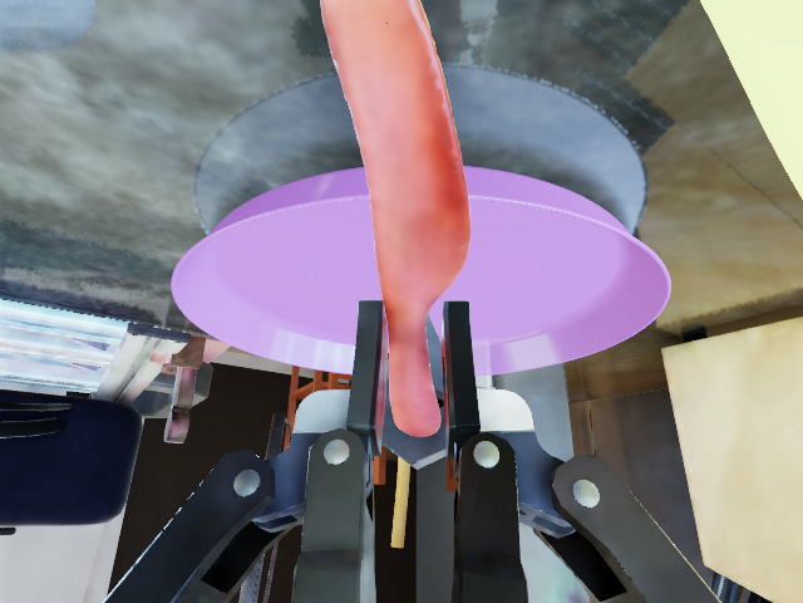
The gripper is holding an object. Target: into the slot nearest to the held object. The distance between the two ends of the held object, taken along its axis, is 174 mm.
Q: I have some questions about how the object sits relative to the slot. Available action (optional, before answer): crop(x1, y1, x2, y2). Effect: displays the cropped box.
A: crop(330, 370, 520, 560)
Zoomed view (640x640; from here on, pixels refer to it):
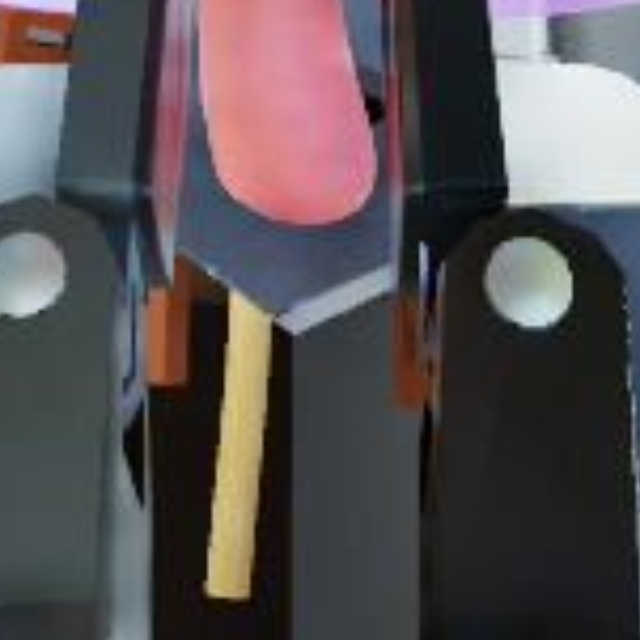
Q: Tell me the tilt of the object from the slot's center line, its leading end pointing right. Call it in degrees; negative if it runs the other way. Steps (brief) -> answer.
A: Leading end at [297, 215]
50 mm back along its center line: [289, 25]
If it were straight, that would be at [252, 150]
The difference has a component of 36.5 px right
At about 10.12 px/mm, that's 36.5 / 10.12 = 3.6 mm
Its rear end leans asin(3.6 / 50) = 4° that way, so its leading end points left
So: -4
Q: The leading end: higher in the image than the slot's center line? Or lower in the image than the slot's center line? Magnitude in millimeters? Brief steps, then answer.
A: Leading end at [297, 215], slot at [292, 91]
Gap along the axis ≈ 0.7 mm
Pushed straight in, it lands at [297, 216]
Its miss has a component of 124.8 px down in the image
Scale that way ≈ 8.0 px/mm
Offset = 124.8 / 8.0 = 15.6 mm
So: lower, 15.6 mm
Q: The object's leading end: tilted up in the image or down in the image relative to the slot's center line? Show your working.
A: Leading end at [297, 215]
50 mm back along its center line: [289, 25]
If it were straight, that would be at [252, 150]
The difference has a component of 128.1 px up in the image
At about 10.16 px/mm, that's 128.1 / 10.16 = 12.6 mm
Its rear end leans asin(12.6 / 50) = 15° that way, so its leading end points down in the image
So: down
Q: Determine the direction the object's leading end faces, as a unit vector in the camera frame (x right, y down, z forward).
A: [0.04, 0.60, 0.80]
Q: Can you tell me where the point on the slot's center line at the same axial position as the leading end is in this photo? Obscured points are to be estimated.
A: [292, 90]
